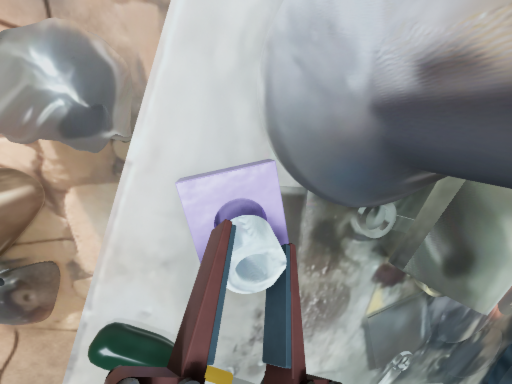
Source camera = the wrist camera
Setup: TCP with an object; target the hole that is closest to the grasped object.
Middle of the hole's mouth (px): (241, 223)
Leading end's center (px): (245, 238)
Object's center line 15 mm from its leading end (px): (250, 254)
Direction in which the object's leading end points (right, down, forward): [-0.23, -0.41, 0.88]
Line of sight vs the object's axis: 39.3 degrees
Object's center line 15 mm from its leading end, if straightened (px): (248, 250)
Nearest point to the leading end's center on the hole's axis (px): (244, 234)
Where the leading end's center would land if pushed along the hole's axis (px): (242, 228)
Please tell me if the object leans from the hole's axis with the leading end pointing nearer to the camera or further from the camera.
Nearer
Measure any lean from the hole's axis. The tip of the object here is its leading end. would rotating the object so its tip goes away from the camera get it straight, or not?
yes
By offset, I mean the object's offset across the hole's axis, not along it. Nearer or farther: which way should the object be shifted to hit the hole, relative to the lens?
Nearer
